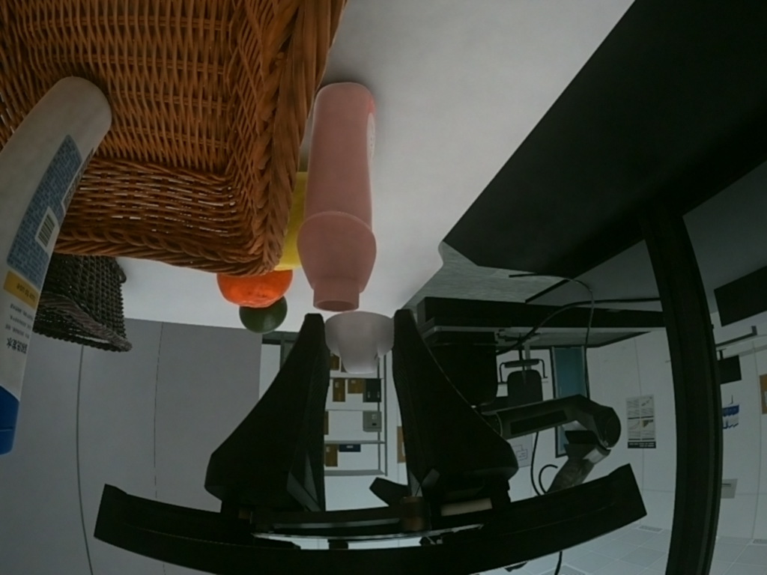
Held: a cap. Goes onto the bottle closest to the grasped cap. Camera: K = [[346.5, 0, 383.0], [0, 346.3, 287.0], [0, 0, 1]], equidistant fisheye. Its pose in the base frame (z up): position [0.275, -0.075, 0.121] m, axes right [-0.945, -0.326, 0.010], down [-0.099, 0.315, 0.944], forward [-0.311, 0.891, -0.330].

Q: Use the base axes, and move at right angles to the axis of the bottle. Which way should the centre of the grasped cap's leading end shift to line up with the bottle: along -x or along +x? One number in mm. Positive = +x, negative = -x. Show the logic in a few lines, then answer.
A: Move right ≈ -9.8 mm, along [-0.97, -0.23, 0.00]
Move farther from the camera ≈ 3.1 mm, along [-0.23, 0.97, 0.00]
x: -9.8 × -0.97 + 3.1 × -0.23 = 8.8 mm
Answer: 8.8
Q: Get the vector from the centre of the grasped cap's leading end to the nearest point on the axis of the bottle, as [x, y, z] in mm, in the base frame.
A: [8.9, 5.2, 0.0]
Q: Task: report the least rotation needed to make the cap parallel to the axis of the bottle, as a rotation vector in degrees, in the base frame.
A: [-8, -2, 0]
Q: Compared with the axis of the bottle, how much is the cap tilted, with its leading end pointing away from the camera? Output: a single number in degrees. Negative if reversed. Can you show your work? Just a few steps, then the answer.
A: If it were straight, the cap would be seen about 77° from end-on
It's seen about 68° from end-on
Its tail end leans 77 - 68 = 9° closer to the camera, so its leading end points farther from the camera
Answer: 9
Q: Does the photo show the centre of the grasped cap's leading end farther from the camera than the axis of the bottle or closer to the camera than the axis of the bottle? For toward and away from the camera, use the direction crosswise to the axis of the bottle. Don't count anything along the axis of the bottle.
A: Closer
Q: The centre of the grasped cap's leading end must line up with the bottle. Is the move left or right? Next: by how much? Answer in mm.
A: 9.8 mm left
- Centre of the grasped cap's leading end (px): (360, 324)
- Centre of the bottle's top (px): (336, 306)
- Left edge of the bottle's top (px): (312, 305)
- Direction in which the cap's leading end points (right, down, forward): [-0.02, -0.88, 0.47]
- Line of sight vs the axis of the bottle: 74°
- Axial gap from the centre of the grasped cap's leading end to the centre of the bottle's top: 8.1 mm
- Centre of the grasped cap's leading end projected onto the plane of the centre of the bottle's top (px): (360, 304)
